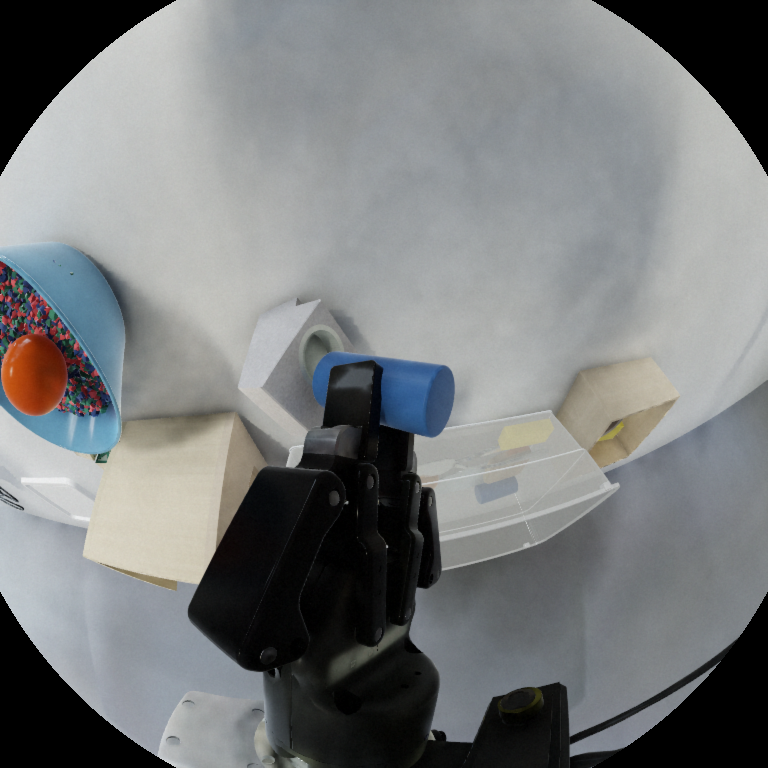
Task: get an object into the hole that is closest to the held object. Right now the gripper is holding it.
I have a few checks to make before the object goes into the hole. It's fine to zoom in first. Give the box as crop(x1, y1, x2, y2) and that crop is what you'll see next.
crop(200, 230, 460, 490)
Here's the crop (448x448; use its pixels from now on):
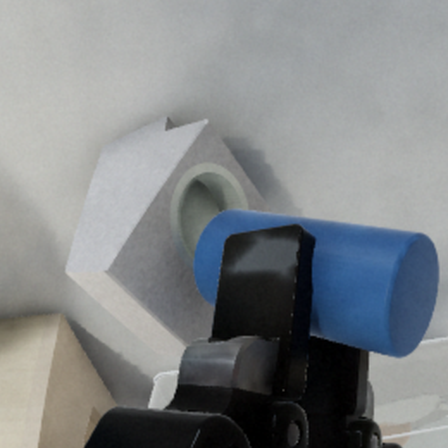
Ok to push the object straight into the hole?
No. Swing the object's back end 9.7° toward the top of the picture and 2.2° away from the viewer, pivoting on its leading end. Shift the object 11.5 mm toward the top of the picture and 4.4 mm away from the viewer. Then guide it straight in.
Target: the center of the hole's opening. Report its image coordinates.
(213, 220)
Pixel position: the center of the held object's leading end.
(228, 258)
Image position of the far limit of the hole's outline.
(244, 219)
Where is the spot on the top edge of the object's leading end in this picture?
(232, 208)
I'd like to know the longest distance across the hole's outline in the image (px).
97 px
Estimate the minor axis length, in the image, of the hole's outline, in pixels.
67 px
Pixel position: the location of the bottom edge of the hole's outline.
(216, 268)
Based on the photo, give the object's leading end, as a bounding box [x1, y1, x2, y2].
[191, 208, 261, 308]
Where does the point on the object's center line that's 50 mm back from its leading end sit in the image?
(386, 290)
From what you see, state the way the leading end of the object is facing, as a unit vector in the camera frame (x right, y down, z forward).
[-0.82, -0.15, 0.55]
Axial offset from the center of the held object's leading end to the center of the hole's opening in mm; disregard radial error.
9.4 mm
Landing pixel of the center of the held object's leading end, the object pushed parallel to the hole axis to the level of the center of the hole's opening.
(205, 259)
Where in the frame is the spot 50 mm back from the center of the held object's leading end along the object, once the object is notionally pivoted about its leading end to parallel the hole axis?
(391, 253)
